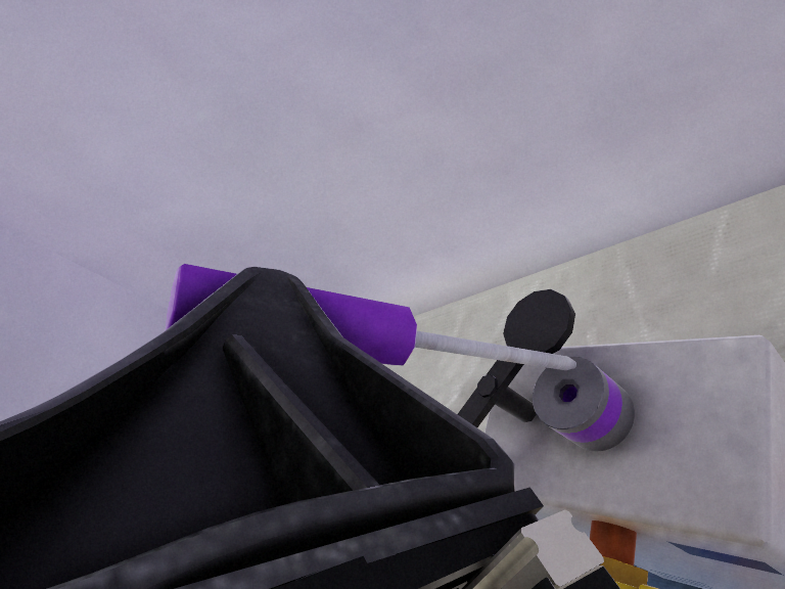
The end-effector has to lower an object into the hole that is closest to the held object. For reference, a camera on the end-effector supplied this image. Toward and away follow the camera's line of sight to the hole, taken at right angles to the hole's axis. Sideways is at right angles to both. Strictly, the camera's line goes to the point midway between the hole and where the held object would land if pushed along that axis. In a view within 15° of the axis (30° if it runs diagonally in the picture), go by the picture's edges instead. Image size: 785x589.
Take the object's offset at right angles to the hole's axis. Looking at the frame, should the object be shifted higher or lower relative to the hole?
Lower
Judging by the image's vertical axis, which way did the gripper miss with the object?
Up
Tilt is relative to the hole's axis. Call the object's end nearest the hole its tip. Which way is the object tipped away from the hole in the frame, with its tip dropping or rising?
rising
